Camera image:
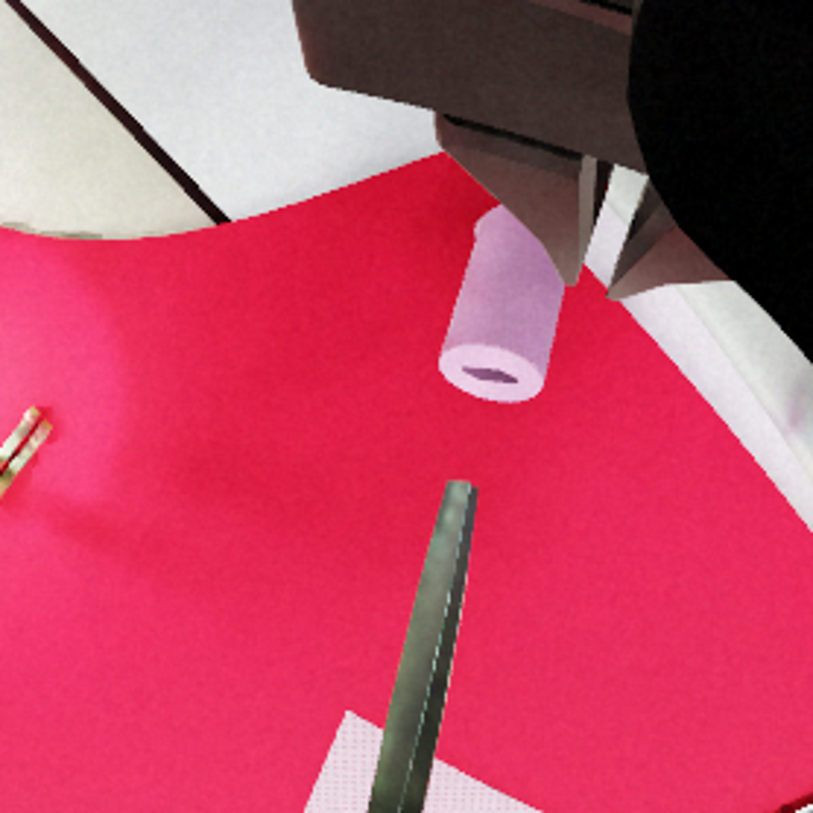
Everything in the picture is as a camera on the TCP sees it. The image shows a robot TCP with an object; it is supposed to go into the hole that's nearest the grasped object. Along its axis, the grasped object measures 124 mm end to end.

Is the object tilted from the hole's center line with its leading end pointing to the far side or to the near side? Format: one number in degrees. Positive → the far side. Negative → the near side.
14
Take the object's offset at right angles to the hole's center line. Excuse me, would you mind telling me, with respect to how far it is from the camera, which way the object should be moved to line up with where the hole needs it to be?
Nearer the camera
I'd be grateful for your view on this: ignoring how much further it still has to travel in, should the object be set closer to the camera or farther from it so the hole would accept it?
closer
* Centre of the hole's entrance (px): x=490, y=375
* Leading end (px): x=463, y=483
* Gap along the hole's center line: 23.7 mm
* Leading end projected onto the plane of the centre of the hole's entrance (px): x=488, y=386
